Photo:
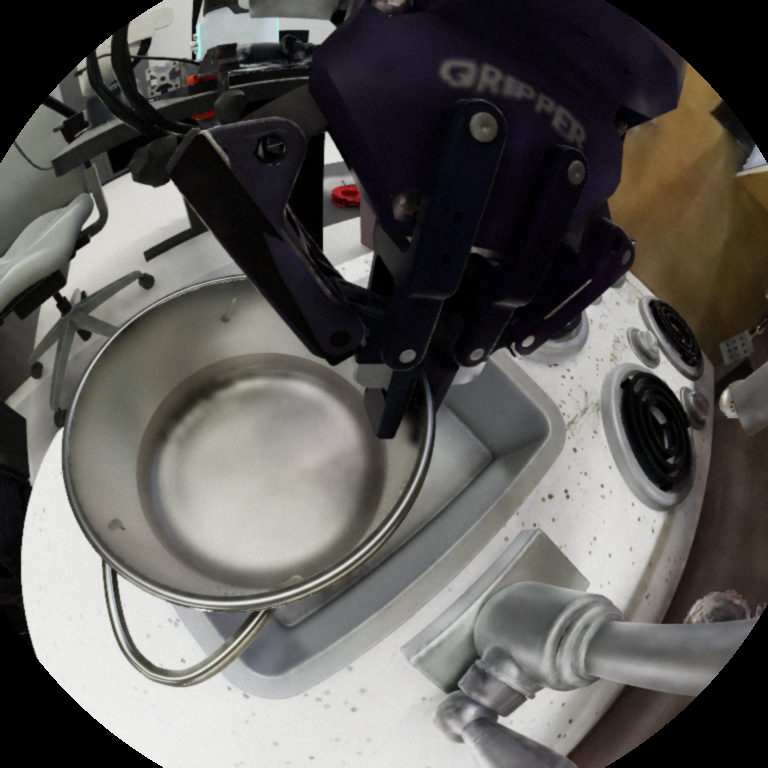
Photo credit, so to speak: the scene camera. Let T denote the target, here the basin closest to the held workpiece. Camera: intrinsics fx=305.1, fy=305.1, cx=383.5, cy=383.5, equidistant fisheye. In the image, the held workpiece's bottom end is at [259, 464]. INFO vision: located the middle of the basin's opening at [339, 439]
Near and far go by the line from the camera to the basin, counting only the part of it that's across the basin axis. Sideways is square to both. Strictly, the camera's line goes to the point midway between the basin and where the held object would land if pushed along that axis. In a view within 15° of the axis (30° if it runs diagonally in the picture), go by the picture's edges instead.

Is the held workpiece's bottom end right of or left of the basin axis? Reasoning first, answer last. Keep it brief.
Leading end at [259, 464], basin at [339, 439]
Gap along the axis ≈ 11.9 mm
Pushed straight in, it lands at [265, 471]
Its miss has a component of 81.0 px left
Scale that way ≈ 1.92 px/mm
Offset = 81.0 / 1.92 = 42.2 mm
Final answer: left

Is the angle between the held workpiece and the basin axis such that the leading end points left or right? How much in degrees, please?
left, 6°

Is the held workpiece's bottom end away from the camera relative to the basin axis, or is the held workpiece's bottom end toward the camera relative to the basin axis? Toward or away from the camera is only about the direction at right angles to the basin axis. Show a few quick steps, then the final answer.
Leading end at [259, 464], basin at [339, 439]
Gap along the axis ≈ 11.9 mm
Pushed straight in, it lands at [265, 471]
Its miss has a component of 3.0 px toward the camera
Scale that way ≈ 1.85 px/mm
Offset = 3.0 / 1.85 = 1.6 mm
Final answer: toward

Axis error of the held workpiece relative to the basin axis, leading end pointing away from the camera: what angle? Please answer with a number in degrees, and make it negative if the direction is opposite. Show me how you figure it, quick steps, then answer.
Leading end at [259, 464]
50 mm back along its center line: [233, 401]
If it were straight, that would be at [223, 422]
The difference has a component of 17.0 px away from the camera
At about 2.61 px/mm, that's 17.0 / 2.61 = 6.5 mm
Its upper end leans asin(6.5 / 50) = 7° that way, so its leading end points toward the camera
Final answer: -7

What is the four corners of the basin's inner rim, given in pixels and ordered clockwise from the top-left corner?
[120, 433], [398, 276], [557, 425], [260, 686]

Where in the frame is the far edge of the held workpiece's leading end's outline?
[236, 384]

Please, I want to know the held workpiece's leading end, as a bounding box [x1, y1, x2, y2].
[162, 380, 368, 575]
